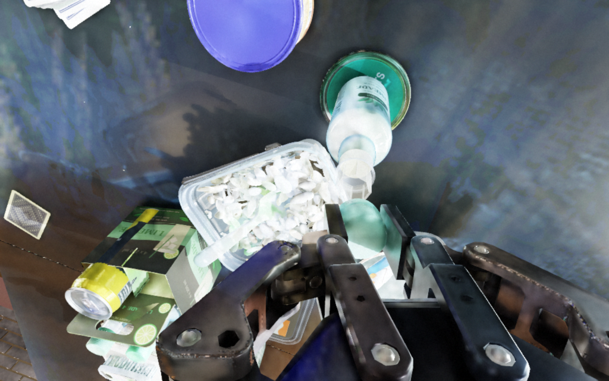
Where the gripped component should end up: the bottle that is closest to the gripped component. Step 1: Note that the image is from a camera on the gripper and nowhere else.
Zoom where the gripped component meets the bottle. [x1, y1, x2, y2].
[300, 150, 430, 280]
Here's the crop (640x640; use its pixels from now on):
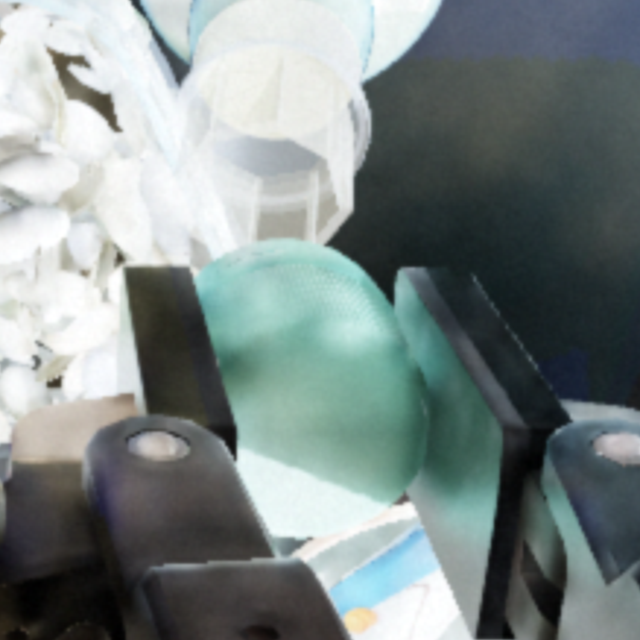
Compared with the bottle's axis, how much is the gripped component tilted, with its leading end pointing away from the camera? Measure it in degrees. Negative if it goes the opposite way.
13.1
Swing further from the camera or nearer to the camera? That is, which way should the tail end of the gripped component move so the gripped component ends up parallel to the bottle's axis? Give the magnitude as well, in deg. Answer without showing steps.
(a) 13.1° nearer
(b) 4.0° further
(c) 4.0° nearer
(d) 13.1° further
d
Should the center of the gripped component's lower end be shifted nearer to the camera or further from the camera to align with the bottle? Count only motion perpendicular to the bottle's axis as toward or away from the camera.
nearer
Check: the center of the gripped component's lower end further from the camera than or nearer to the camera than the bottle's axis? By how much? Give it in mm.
further, 9.3 mm
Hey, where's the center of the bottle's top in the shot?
(262, 195)
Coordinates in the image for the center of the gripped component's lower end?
(276, 341)
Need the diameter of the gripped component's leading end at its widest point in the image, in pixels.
225 px
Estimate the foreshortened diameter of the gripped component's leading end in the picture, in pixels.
198 px
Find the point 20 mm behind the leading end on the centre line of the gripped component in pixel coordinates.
(309, 431)
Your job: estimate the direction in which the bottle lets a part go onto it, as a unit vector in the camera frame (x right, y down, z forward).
[0.18, -0.55, 0.81]
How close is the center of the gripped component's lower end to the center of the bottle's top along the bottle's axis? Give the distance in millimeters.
14.8 mm
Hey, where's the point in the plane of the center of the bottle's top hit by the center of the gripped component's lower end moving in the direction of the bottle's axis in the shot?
(282, 263)
